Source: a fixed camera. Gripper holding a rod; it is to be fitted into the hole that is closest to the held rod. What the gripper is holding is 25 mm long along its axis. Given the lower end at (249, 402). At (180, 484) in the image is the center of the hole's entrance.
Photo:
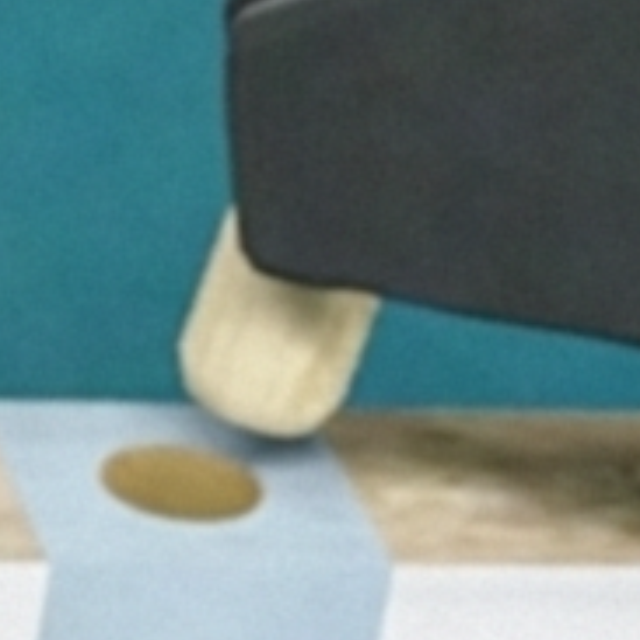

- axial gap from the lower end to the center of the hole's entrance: 3 mm
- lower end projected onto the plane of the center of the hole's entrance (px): (242, 456)
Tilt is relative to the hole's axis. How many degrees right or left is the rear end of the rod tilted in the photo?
11.3° right.
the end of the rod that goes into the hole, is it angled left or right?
left
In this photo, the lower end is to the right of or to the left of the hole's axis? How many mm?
right, 3 mm
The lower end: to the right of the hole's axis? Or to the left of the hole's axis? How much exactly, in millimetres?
right, 3 mm
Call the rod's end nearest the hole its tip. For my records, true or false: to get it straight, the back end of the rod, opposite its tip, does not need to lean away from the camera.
True
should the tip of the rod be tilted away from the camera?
yes
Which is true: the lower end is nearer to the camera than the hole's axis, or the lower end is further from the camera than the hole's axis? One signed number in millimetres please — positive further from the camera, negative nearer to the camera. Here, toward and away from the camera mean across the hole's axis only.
4
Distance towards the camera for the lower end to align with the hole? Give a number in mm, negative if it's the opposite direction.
4
